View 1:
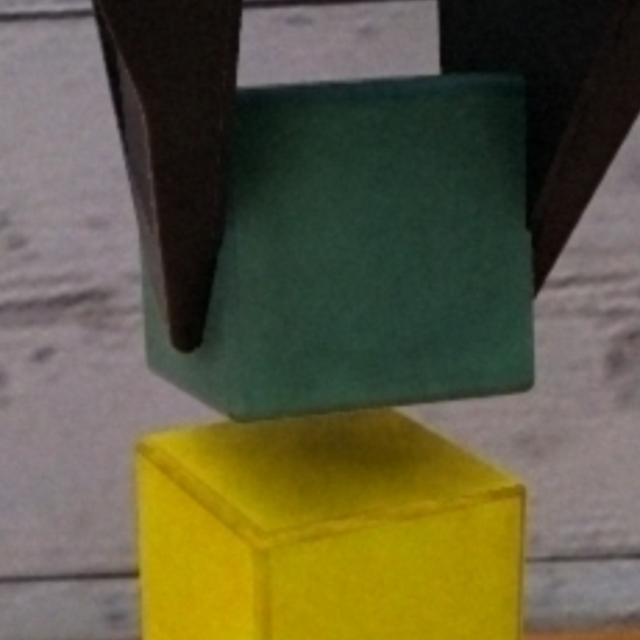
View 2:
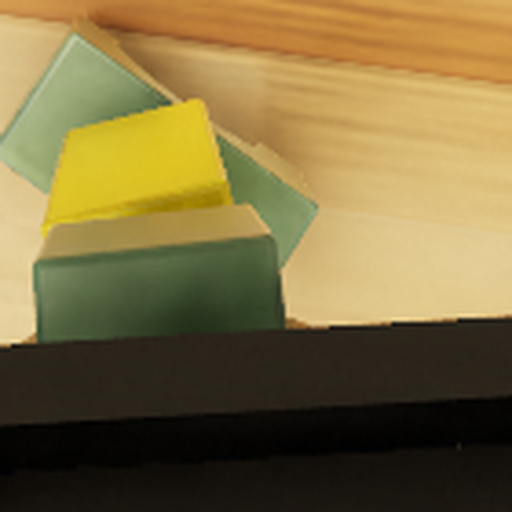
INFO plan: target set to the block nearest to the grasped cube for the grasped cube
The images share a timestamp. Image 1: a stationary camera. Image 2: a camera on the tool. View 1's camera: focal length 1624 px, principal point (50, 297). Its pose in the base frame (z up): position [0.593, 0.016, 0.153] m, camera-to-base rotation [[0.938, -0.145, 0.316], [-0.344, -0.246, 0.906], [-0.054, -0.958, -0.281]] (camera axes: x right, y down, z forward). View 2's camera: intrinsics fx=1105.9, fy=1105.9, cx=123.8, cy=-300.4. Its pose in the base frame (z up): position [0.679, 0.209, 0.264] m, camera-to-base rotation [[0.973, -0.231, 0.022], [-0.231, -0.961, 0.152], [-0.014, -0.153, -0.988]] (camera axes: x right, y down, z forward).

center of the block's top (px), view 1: (320, 456)
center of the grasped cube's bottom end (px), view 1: (328, 383)
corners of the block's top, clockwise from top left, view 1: (131, 434), (371, 390), (531, 480), (257, 539)
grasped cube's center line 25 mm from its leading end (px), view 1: (317, 126)
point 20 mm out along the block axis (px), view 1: (319, 261)
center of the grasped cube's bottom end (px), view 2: (161, 326)
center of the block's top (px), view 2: (155, 302)
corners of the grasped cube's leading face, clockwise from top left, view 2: (48, 223), (252, 201), (280, 435), (64, 459)
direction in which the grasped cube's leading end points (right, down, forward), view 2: [0.01, 0.30, 0.95]
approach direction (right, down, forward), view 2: [0.01, 0.15, 0.99]
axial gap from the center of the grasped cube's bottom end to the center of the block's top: 7.7 mm
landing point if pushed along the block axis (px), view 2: (160, 305)
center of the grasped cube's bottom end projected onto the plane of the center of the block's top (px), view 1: (328, 457)
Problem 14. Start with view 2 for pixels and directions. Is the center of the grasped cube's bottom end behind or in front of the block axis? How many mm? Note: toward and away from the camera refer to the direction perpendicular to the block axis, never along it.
behind, 0.3 mm
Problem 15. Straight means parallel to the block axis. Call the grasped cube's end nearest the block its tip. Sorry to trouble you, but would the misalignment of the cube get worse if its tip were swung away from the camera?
Yes
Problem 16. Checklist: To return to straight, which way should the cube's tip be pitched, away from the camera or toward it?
The tip should be pitched 9° toward the camera.
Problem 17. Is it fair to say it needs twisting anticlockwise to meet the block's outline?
Yes
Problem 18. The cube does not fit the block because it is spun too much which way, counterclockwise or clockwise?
clockwise
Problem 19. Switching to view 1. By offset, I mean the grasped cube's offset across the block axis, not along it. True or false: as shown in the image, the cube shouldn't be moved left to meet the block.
False
